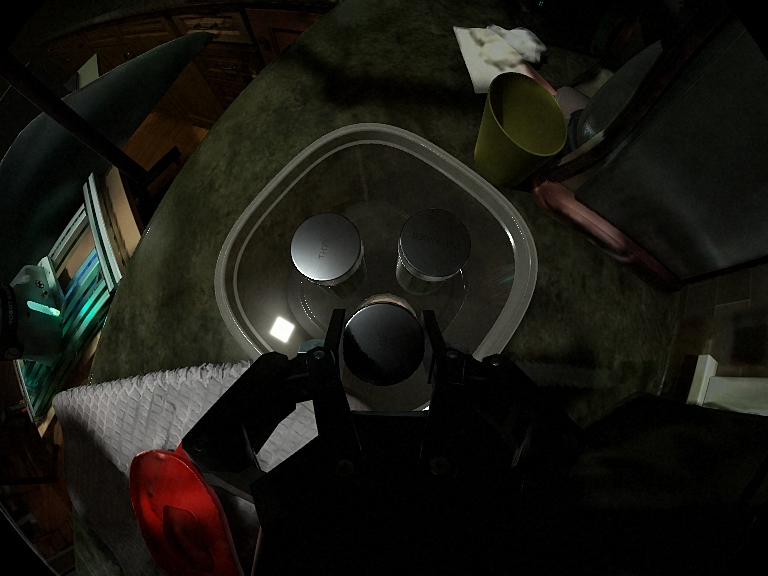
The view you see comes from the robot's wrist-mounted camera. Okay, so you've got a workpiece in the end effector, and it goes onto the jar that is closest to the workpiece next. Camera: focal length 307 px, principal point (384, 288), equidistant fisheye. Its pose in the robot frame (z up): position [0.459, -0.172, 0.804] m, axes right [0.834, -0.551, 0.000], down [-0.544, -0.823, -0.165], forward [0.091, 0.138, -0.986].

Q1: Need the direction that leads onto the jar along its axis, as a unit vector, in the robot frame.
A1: [0.00, 0.00, -1.00]

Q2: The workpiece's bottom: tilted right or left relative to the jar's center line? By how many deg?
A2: 1° right

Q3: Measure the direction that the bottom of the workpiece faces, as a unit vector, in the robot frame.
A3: [0.08, 0.10, -0.99]

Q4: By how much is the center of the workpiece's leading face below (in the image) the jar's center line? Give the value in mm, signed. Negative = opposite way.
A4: 9.0

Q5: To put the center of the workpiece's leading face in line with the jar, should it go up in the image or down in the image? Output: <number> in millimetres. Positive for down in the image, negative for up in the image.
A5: -9.0

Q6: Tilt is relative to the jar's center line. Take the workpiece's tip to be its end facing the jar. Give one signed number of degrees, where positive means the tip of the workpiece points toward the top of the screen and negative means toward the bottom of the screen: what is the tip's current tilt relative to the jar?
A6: 7

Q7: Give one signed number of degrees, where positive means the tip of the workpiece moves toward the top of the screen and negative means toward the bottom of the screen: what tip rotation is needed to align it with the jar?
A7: -7

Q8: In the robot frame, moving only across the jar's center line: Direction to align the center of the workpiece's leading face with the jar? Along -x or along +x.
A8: +x

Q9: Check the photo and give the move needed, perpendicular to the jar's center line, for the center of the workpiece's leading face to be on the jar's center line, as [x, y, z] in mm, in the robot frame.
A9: [5.7, 7.0, 0.0]

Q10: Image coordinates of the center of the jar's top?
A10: (384, 325)

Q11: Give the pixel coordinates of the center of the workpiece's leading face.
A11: (383, 341)

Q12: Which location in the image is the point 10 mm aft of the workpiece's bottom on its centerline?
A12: (382, 344)

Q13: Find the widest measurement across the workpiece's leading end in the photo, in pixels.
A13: 81

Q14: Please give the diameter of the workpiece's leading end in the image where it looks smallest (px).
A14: 79

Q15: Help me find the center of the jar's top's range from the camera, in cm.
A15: 17.5 cm

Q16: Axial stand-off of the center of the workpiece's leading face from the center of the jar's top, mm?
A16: Hard to tell from nearly end-on: roughly 0 to 11 mm. A side view would settle it.
